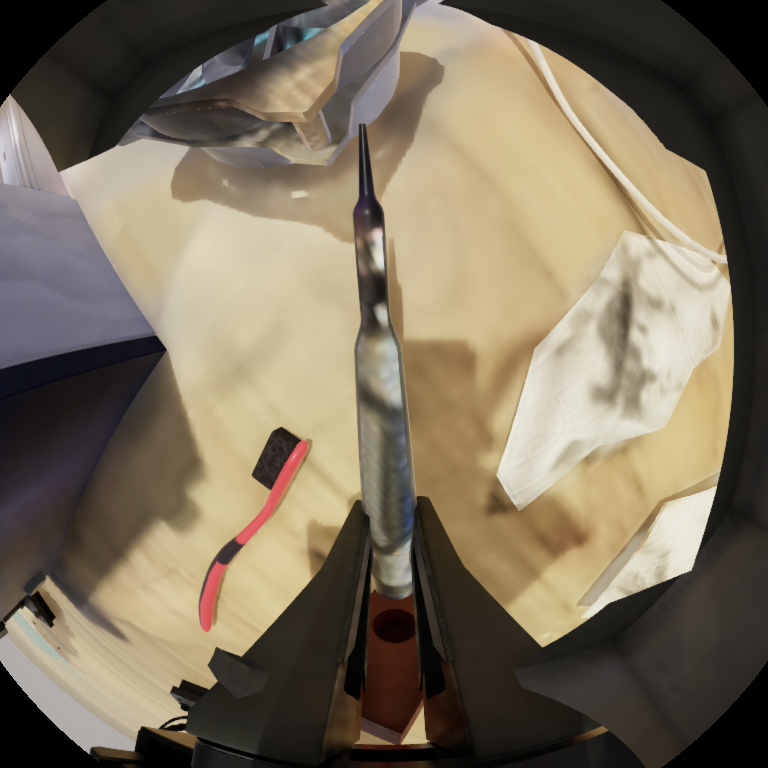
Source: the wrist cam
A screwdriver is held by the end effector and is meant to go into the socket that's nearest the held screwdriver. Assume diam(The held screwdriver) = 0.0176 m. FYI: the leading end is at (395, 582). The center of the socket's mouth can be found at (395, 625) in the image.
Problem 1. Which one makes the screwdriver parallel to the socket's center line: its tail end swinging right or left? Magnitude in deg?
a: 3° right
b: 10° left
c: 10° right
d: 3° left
a
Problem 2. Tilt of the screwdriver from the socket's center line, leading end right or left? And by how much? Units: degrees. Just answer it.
right, 3°
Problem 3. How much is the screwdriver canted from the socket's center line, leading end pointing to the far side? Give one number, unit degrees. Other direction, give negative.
12
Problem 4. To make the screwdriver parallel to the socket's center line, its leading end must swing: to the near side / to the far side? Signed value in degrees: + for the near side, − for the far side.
12
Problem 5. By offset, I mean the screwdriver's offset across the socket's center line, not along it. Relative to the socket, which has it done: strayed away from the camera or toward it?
away
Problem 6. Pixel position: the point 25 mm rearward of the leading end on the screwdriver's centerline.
(392, 546)
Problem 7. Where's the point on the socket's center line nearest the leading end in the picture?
(396, 587)
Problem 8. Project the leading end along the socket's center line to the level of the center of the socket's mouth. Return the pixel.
(393, 619)
